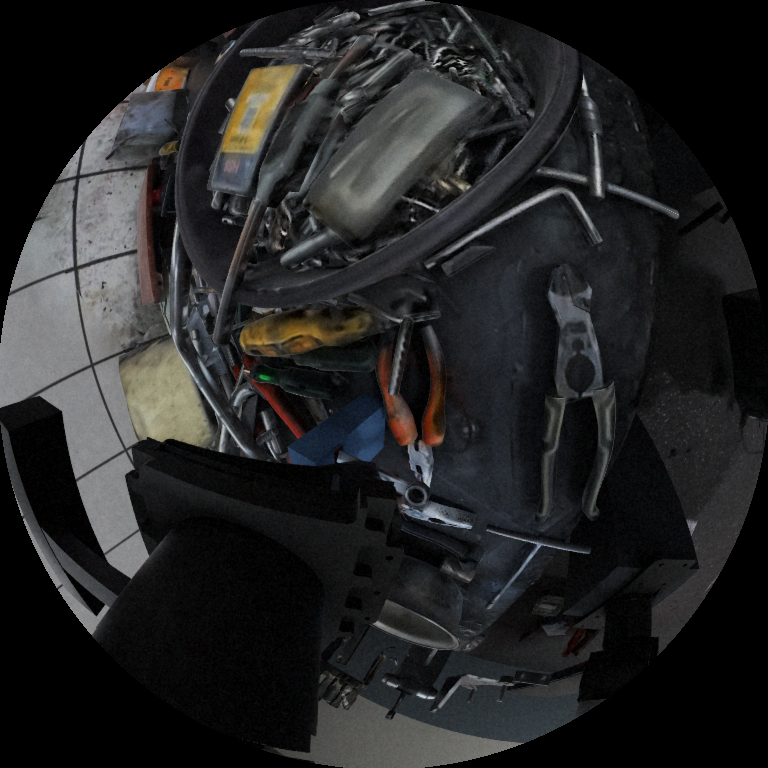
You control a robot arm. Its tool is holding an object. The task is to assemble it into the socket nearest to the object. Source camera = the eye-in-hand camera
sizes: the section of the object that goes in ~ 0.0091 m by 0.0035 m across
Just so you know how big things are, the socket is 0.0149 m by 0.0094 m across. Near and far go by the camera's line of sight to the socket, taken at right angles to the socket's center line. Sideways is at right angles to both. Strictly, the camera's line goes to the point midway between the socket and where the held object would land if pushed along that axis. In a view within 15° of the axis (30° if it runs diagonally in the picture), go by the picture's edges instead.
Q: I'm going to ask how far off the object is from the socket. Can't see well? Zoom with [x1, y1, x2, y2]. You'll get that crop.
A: [290, 420, 390, 520]
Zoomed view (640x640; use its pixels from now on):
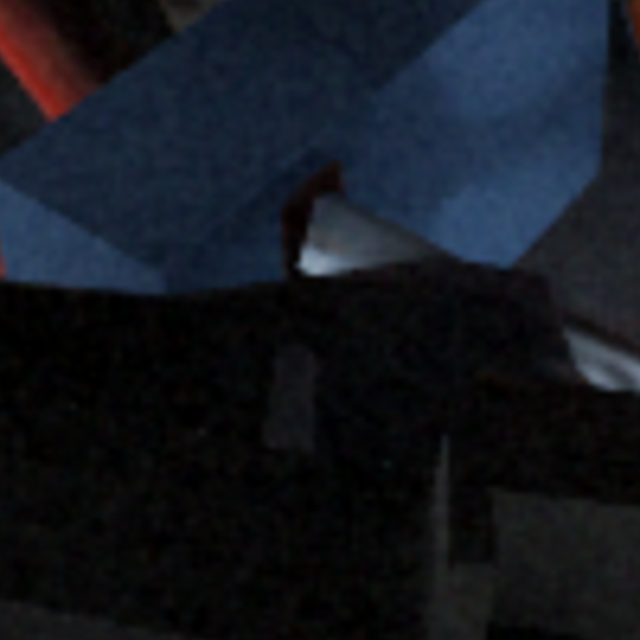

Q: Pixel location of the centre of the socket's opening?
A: (314, 237)

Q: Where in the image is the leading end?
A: (315, 229)

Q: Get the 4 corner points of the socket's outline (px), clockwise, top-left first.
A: (284, 210), (337, 164), (342, 263), (291, 309)

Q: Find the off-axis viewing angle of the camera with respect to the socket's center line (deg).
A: 62

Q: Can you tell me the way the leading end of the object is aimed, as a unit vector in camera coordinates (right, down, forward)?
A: [-0.88, -0.33, 0.35]

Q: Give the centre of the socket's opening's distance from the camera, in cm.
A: 18.9 cm

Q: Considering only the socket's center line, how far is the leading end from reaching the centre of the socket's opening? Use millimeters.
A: 2.1 mm

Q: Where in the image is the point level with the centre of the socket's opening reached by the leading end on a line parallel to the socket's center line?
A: (299, 221)

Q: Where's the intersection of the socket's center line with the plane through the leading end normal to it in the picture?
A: (330, 245)

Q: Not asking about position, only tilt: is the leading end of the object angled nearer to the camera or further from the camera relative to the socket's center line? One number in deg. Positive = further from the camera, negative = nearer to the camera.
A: -5

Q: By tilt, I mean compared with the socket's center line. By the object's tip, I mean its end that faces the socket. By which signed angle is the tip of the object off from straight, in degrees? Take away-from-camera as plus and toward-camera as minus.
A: -5°

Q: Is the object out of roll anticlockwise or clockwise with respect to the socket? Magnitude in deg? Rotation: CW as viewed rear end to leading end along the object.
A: Hard to tell from this view: probably between 51° clockwise and 16° clockwise. A closer look or another angle would help.

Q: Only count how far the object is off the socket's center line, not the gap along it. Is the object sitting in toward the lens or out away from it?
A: in

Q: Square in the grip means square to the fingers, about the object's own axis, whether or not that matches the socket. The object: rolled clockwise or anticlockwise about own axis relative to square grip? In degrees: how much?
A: Can't tell exactly from this view: somewhere between 26° clockwise and 10° anticlockwise. I'd look again from closer, or from another side.
